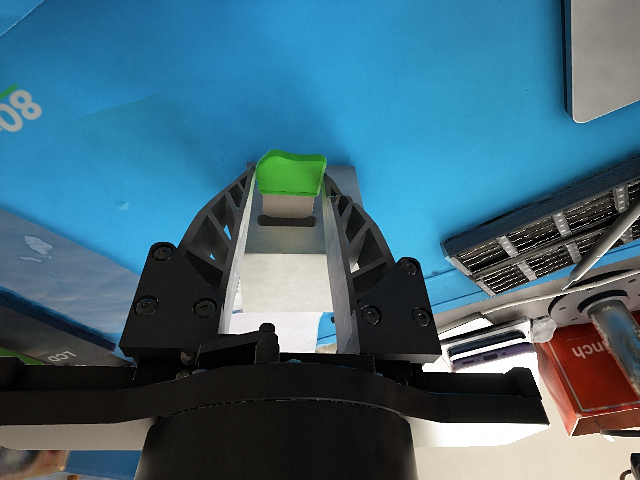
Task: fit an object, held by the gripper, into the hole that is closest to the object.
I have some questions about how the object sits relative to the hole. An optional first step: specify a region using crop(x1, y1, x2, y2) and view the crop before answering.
crop(240, 110, 390, 260)
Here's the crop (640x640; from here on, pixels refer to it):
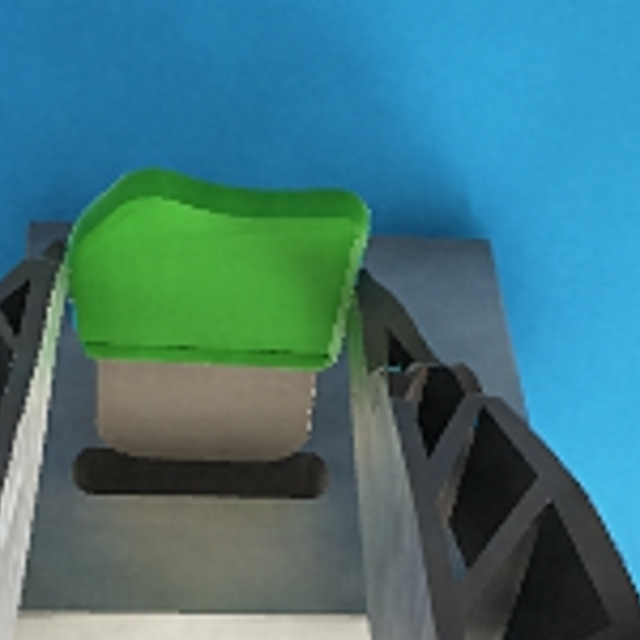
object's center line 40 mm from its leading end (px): [215, 243]
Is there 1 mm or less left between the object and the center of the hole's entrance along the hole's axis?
yes
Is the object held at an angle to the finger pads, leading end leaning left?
no
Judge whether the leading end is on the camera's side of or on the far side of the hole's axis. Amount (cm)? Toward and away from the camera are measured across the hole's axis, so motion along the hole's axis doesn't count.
far side, 0.18 cm
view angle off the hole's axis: 45 degrees
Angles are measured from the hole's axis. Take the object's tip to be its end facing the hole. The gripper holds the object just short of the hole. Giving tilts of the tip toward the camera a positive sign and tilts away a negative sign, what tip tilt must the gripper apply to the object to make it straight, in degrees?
+13°
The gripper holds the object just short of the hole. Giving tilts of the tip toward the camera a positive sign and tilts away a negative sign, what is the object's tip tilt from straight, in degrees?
-13°
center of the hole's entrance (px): [202, 473]
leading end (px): [201, 459]
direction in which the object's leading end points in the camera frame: [-0.11, 0.49, 0.87]
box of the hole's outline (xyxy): [70, 446, 331, 499]
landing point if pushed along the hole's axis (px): [201, 462]
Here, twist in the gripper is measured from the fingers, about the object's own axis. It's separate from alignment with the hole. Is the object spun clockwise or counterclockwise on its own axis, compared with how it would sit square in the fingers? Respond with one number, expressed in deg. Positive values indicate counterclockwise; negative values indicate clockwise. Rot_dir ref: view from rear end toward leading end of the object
0
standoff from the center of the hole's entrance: 0.05 cm
